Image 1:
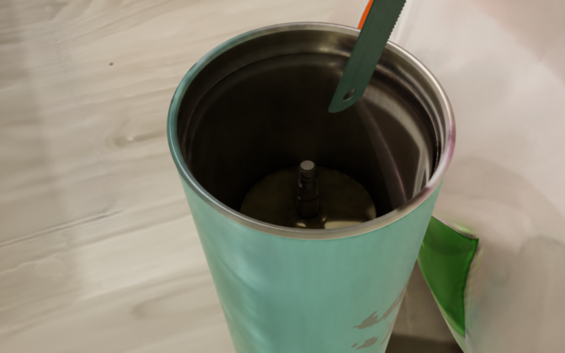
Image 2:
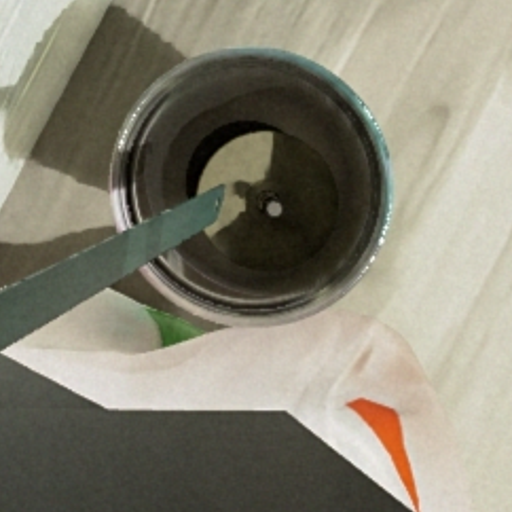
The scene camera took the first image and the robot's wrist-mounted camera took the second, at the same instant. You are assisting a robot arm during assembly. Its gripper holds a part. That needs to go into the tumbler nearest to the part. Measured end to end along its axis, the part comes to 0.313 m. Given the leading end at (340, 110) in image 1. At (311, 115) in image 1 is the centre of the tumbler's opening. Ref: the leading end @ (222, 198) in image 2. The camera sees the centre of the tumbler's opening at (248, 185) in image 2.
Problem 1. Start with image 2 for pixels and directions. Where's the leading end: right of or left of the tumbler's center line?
left
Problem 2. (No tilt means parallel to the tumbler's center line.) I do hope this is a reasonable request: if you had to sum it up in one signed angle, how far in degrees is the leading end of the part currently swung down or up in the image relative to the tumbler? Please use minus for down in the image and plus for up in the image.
+5°
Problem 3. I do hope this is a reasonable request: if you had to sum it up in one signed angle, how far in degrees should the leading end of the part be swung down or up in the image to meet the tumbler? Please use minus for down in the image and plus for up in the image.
-5°
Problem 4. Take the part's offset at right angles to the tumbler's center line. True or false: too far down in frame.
True
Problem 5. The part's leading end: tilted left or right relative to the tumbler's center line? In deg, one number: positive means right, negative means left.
11
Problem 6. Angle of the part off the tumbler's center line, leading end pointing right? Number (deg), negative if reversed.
11
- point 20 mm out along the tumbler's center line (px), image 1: (313, 70)
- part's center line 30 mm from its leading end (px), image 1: (369, 44)
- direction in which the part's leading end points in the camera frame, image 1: [-0.21, 0.55, 0.81]
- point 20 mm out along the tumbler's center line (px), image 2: (246, 186)
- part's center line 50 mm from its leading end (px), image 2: (180, 221)
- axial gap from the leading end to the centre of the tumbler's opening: 5 mm
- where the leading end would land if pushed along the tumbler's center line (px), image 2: (223, 198)
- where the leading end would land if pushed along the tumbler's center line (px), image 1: (339, 120)
